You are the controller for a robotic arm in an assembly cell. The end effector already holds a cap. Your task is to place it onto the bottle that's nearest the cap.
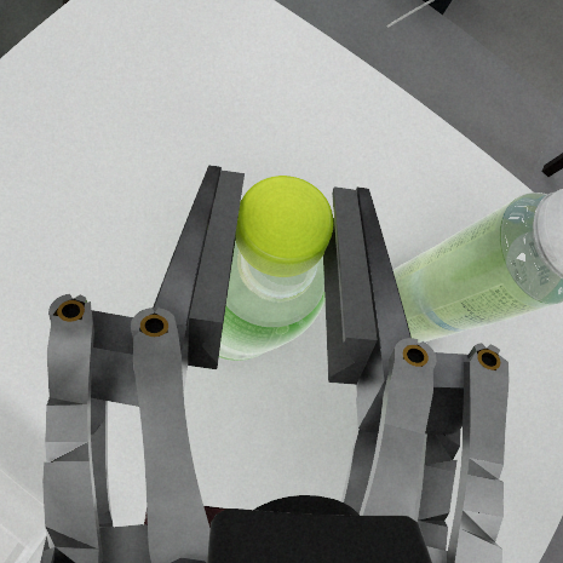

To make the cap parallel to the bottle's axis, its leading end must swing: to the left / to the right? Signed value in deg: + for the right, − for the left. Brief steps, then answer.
Leading end at (281, 233)
10 mm back along its center line: (285, 220)
If it were straight, that would be at (288, 223)
The difference has a component of 3.2 px to the left
At about 3.19 px/mm, that's 3.2 / 3.19 = 1.0 mm
Its rear end leans asin(1.0 / 10) = 6° that way, so its leading end points to the right
=> -6
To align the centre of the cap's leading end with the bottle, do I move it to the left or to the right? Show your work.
Leading end at (281, 233), bottle at (286, 251)
Gap along the axis ≈ 21.1 mm
Pushed straight on, it lands at (269, 250)
Its miss has a component of 17.4 px to the left
Scale that way ≈ 2.69 px/mm
Offset = 17.4 / 2.69 = 6.5 mm
=> right
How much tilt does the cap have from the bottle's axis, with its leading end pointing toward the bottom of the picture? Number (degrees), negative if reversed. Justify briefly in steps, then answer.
Leading end at (281, 233)
10 mm back along its center line: (285, 220)
If it were straight, that would be at (288, 223)
The difference has a component of 3.2 px toward the top of the picture
At about 3.08 px/mm, that's 3.2 / 3.08 = 1.0 mm
Its rear end leans asin(1.0 / 10) = 6° that way, so its leading end points toward the bottom of the picture
=> 6
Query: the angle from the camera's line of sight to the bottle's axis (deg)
20
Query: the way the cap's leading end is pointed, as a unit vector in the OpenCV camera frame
[-0.14, 0.45, 0.88]
